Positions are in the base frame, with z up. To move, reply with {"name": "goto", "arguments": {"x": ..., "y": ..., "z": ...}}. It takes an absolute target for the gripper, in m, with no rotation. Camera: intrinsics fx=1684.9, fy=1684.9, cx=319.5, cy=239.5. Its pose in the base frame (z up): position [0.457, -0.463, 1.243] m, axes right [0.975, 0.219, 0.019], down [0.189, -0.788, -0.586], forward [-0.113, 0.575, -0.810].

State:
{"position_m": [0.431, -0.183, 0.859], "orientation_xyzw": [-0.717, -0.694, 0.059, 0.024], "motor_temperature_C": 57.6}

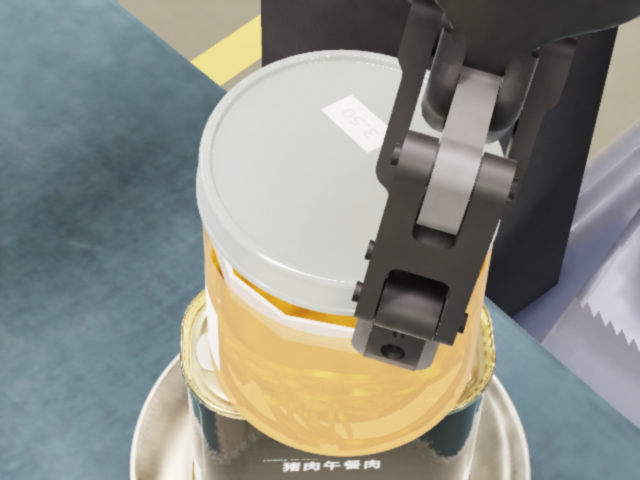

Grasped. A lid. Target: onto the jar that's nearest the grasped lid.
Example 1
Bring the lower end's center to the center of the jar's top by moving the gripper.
{"name": "goto", "arguments": {"x": 0.431, "y": -0.183, "z": 0.847}}
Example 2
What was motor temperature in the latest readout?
57.6 C
